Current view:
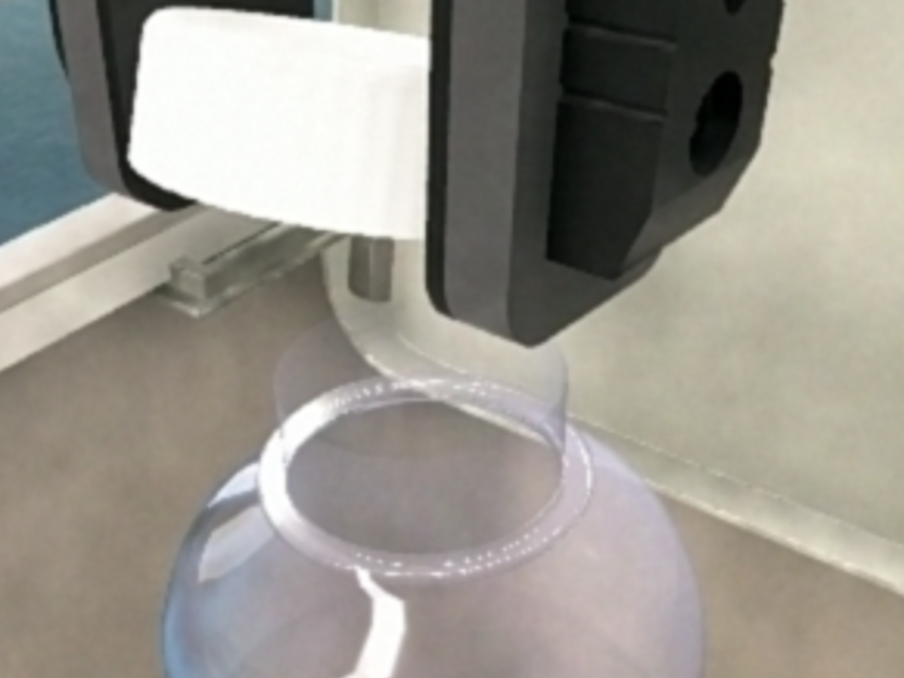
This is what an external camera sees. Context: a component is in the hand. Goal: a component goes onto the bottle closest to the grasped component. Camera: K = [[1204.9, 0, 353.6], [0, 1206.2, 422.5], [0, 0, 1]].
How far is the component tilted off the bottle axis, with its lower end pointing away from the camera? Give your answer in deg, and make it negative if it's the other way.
-14

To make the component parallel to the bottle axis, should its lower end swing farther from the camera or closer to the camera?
Farther

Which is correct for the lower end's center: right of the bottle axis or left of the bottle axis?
Left

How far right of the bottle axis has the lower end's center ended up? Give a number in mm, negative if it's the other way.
-5.8

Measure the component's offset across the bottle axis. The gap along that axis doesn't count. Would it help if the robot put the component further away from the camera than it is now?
Yes

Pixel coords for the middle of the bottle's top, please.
(423, 460)

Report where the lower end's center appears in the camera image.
(336, 187)

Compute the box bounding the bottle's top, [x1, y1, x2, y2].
[254, 368, 594, 576]

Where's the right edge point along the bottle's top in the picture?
(593, 450)

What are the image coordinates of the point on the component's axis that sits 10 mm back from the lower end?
(355, 53)

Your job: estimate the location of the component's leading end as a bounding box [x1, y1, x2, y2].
[128, 143, 539, 242]

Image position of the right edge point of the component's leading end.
(537, 217)

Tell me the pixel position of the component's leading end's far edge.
(329, 152)

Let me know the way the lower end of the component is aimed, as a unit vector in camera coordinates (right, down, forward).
[-0.15, 0.92, 0.36]

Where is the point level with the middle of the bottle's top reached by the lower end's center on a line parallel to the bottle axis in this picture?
(360, 474)
